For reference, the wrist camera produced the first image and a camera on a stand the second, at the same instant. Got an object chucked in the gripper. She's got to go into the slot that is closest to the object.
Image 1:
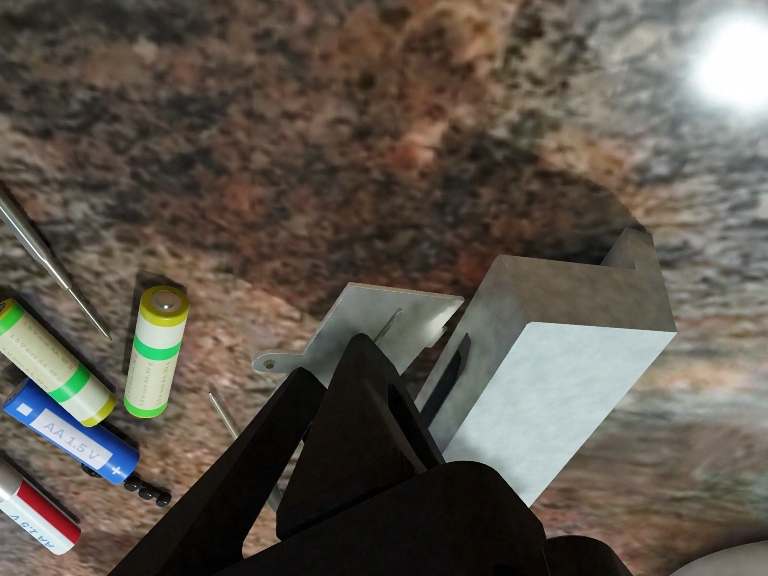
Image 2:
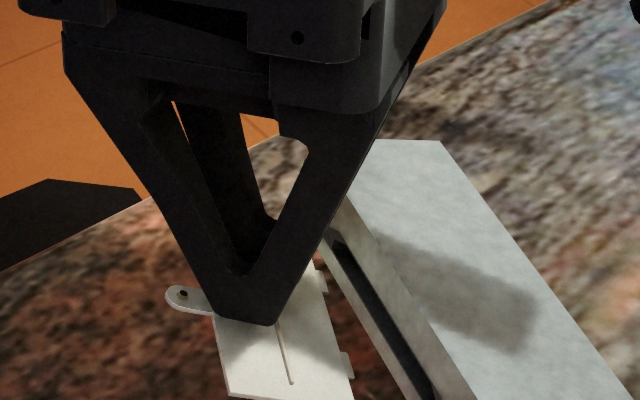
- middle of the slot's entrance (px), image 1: (417, 431)
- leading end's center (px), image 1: (410, 370)
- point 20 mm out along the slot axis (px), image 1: (345, 431)
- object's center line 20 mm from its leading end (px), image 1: (344, 365)
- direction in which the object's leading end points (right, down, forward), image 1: [0.84, 0.11, 0.54]
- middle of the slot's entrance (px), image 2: (382, 319)
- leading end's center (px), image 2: (337, 323)
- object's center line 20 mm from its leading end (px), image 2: (261, 310)
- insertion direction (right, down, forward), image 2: [0.89, 0.01, 0.46]
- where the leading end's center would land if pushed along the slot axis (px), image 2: (349, 322)
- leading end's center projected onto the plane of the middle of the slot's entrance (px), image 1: (422, 370)

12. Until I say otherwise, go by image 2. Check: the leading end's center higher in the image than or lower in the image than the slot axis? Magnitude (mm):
lower, 0.6 mm

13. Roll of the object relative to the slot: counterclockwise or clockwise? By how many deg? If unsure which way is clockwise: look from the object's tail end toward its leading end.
clockwise, 4°

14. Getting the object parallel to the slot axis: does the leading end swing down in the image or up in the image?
up

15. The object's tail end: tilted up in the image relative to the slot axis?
yes

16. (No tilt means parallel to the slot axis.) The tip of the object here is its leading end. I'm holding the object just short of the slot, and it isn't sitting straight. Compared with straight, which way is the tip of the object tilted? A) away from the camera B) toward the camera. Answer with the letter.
B

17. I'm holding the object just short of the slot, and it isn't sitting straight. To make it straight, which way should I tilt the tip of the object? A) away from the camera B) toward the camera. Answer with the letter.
A

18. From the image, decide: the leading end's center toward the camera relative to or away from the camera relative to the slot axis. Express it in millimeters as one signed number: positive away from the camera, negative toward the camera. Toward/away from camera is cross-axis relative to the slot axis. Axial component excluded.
+16.1

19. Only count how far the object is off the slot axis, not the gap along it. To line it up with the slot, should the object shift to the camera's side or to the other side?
the camera's side
